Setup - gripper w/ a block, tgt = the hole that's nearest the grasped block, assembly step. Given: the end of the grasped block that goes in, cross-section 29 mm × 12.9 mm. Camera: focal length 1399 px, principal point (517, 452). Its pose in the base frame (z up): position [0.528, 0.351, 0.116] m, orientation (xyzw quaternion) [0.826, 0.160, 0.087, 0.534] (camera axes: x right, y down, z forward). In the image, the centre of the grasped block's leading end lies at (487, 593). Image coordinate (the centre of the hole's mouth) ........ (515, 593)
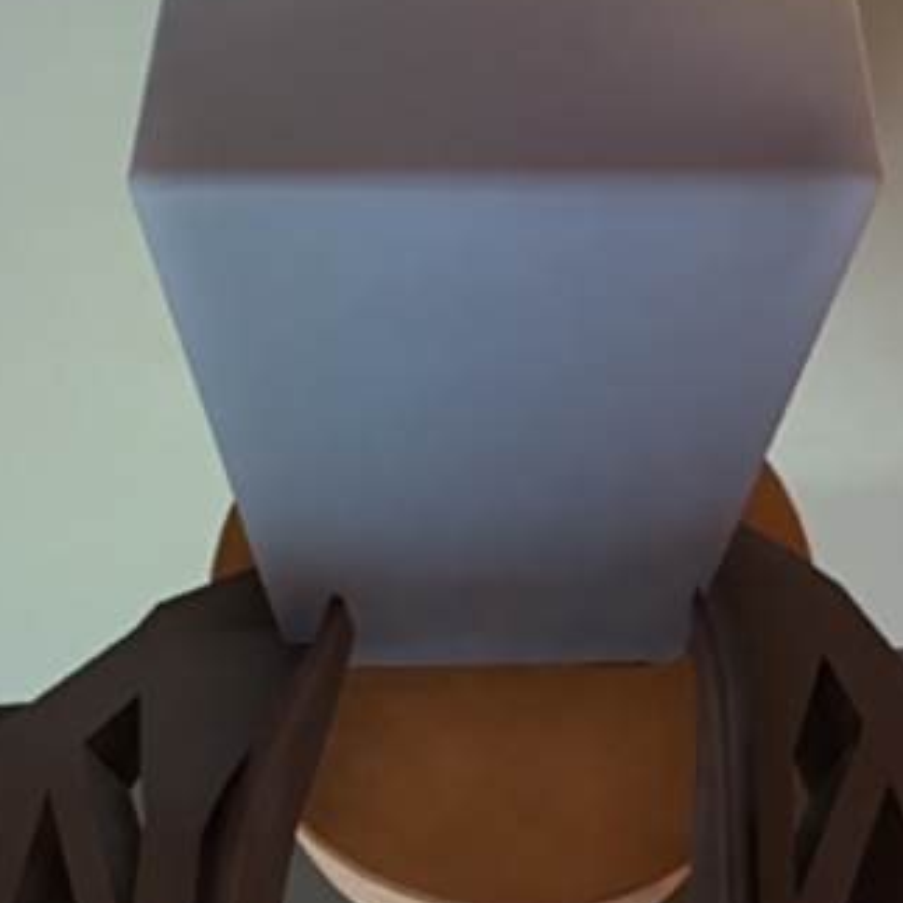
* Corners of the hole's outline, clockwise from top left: (362, 520), (672, 530), (675, 668), (351, 659)
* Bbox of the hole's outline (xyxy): [351, 520, 675, 668]
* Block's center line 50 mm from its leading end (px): (505, 160)
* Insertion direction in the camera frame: [-0.02, 0.41, 0.91]
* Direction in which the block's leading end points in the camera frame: [-0.03, 0.47, 0.88]
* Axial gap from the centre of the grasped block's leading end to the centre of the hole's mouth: 24 mm
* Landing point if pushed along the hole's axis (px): (486, 678)
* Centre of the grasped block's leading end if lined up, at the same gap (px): (522, 494)
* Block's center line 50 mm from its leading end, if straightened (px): (494, 217)
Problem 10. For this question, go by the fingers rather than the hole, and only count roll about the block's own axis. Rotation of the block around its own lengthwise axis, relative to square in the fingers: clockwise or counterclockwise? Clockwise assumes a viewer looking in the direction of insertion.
Counterclockwise
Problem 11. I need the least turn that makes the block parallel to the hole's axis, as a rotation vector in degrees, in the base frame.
[3, 1, 0]
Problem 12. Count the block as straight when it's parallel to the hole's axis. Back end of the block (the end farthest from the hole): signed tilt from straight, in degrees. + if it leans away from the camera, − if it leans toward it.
4°
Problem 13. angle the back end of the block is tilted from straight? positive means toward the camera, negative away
-4°
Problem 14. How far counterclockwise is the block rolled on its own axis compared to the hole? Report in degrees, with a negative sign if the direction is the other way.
2
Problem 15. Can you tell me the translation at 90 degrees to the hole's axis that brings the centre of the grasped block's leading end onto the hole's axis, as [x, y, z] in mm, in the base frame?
[2.3, 0.8, -8.2]
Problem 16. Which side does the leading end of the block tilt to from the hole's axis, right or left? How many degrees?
0°
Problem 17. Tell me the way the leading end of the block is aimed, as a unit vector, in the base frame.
[0.33, -0.94, 0.06]
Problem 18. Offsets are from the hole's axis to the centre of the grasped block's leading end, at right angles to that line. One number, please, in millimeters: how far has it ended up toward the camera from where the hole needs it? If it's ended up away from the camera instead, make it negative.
+8 mm
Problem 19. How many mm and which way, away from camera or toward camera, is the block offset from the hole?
8 mm toward the camera.
